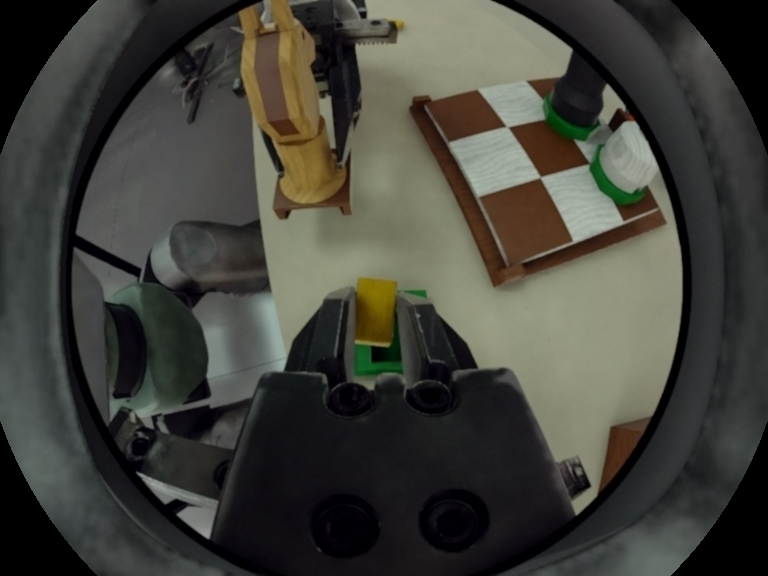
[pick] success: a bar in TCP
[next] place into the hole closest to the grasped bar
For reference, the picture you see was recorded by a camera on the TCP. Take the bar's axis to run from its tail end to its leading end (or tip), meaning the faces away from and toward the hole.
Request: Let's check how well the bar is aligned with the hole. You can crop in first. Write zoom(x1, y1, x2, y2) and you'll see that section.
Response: zoom(300, 250, 430, 380)
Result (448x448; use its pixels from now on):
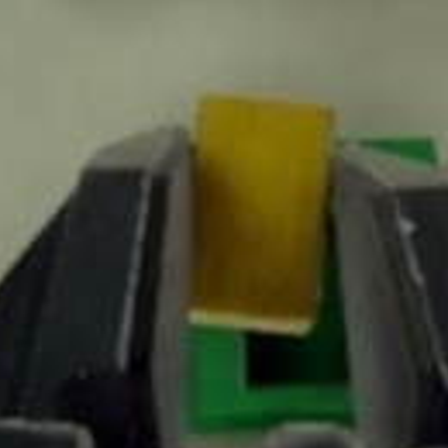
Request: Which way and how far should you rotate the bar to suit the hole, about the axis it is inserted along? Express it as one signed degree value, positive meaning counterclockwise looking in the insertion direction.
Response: +8°
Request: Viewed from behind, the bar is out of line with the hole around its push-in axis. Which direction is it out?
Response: Clockwise
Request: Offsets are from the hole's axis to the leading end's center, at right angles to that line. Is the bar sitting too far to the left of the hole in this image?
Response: Yes
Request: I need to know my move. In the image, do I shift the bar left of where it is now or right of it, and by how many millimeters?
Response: Right of it, 5.9 mm
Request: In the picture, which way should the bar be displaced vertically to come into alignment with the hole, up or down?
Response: Down
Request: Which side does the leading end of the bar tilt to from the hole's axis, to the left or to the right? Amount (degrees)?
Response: 1 deg left
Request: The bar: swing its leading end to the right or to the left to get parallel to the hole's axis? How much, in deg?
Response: 1 deg right
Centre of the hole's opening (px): (300, 290)
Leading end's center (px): (257, 226)
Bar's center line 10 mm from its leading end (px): (257, 212)
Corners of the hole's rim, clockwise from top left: (235, 197), (357, 193), (366, 385), (240, 390)
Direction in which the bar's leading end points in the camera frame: [-0.03, 0.27, 0.96]
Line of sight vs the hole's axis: 6 deg
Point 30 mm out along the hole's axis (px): (307, 265)
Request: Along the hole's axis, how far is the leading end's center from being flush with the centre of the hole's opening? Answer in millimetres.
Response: Unclear from nearly end-on: about 8 to 22 mm. A look from the side would settle it.
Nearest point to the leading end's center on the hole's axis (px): (303, 279)
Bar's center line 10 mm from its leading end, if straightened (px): (255, 213)
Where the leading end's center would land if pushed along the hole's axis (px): (258, 243)
